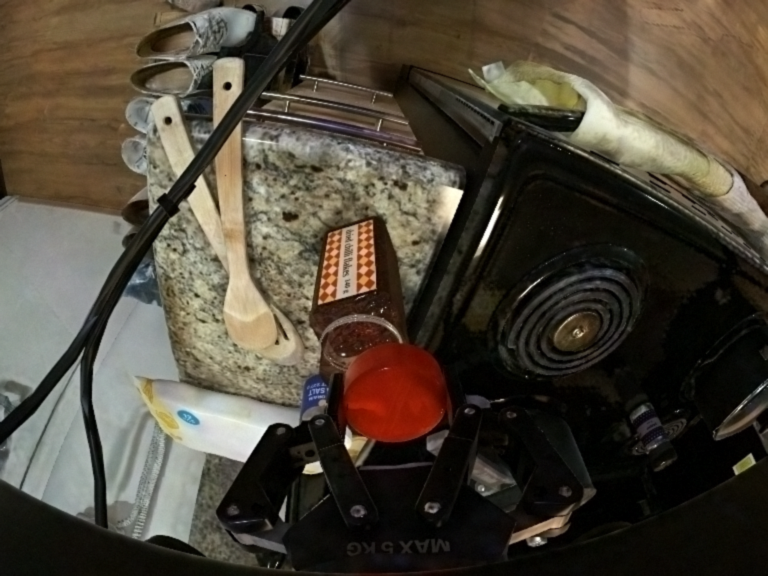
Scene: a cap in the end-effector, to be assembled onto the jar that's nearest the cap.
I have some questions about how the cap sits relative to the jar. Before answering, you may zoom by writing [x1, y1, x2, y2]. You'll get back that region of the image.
[310, 280, 540, 510]
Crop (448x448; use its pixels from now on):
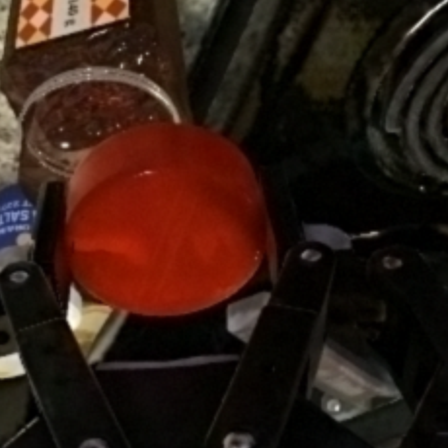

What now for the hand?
Tilt the cap's rear end 16.2° to the far side, pivoting on its leading end. Move the cap 19.1 mm left and 4.2 mm to the far side. Then push it straight on.
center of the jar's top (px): [99, 182]
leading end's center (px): [163, 201]
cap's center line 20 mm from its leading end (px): [165, 245]
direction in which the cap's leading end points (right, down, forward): [-0.02, -0.37, 0.93]
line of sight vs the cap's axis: 37.3°
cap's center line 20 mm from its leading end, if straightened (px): [167, 258]
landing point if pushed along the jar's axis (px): [160, 171]
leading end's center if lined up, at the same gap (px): [99, 212]
